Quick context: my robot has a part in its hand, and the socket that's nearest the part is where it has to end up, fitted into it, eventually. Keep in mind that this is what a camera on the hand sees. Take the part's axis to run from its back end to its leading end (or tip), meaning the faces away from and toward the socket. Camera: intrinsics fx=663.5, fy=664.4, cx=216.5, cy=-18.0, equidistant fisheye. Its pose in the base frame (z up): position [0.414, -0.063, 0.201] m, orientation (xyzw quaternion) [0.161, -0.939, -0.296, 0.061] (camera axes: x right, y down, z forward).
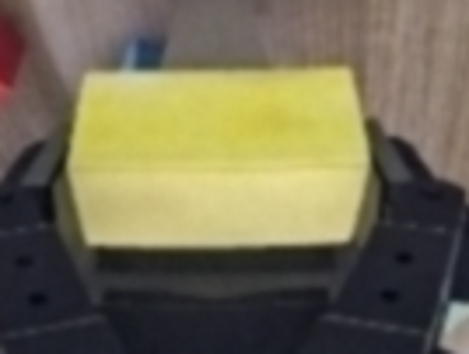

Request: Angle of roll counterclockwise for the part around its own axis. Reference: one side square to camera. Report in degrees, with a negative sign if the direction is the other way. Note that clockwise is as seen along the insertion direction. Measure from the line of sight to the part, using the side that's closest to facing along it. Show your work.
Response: Across its leading end, its midline runs from [93, 198] to [342, 195]
Square to the camera, that would run from [93, 201] to [342, 192]
So it's rolled about 1° clockwise
Final answer: -1
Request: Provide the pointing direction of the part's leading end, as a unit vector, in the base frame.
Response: [-0.36, 0.93, 0.01]
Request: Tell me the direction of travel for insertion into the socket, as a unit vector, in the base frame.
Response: [-0.33, 0.94, 0.00]
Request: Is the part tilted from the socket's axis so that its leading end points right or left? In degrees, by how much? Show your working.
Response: Leading end at [217, 199]
20 mm back along its center line: [215, 144]
If it were straight, that would be at [218, 145]
The difference has a component of 2.9 px left
At about 4.64 px/mm, that's 2.9 / 4.64 = 0.6 mm
Its back end leans asin(0.6 / 20) = 2° that way, so its leading end points right
Final answer: right, 2°
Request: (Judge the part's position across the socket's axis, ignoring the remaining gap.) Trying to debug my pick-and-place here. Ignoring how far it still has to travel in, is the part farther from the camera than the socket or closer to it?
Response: Closer
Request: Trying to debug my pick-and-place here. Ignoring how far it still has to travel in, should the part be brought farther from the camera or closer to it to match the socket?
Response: Farther
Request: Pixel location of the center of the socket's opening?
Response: [216, 216]
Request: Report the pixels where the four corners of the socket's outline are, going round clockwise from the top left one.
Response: [96, 162], [335, 162], [352, 270], [80, 270]
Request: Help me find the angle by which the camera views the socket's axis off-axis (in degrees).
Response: 35°
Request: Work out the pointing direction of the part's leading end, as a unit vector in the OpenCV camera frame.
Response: [0.02, 0.82, 0.57]
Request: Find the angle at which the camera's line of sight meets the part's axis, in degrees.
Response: 37°
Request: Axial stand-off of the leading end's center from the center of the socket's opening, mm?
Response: 10.0 mm
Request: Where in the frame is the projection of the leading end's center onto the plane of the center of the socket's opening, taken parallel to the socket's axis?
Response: [217, 222]
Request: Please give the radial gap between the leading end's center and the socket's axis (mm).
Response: 2.0 mm
